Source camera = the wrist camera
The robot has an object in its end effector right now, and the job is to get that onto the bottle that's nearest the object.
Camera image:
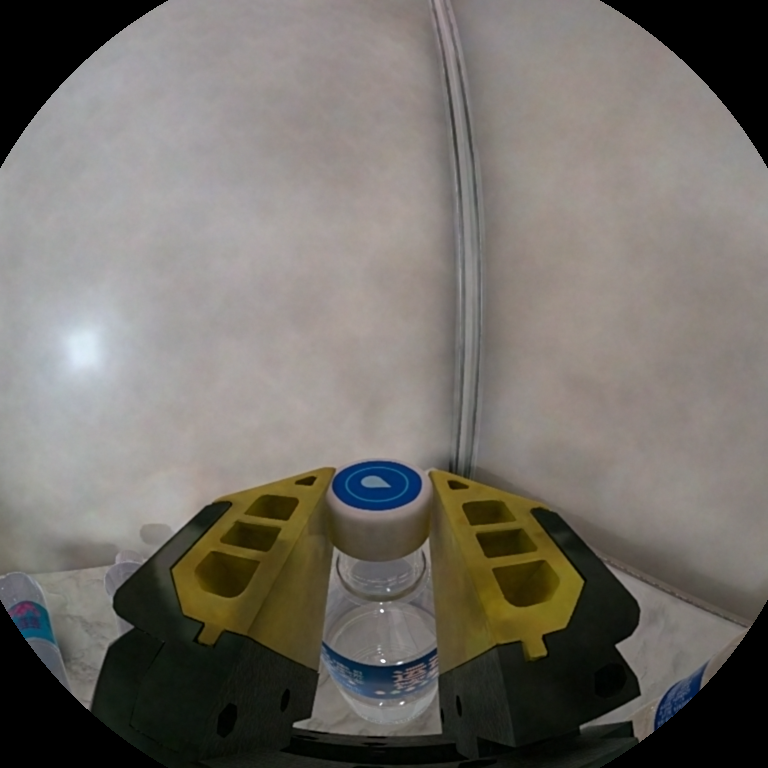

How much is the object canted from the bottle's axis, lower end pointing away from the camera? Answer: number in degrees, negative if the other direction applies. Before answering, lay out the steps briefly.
If it were straight, the object would be seen about 47° from end-on
It's seen about 48° from end-on
Its tail end leans 48 - 47 = 1° away from the camera, so its lower end points towards the camera
Answer: -1
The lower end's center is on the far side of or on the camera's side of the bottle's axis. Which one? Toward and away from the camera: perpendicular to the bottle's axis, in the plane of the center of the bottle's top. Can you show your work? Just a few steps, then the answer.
Lower end at [378, 524], bottle at [379, 533]
Gap along the axis ≈ 5.8 mm
Pushed straight on, it lands at [379, 537]
Its miss has a component of 4.0 px towards the camera
Scale that way ≈ 2.2 px/mm
Offset = 4.0 / 2.2 = 1.8 mm
Answer: camera's side
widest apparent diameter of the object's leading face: 105 px
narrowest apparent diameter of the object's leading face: 68 px
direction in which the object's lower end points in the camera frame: [0.02, 0.96, 0.27]
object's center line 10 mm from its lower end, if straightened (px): [376, 498]
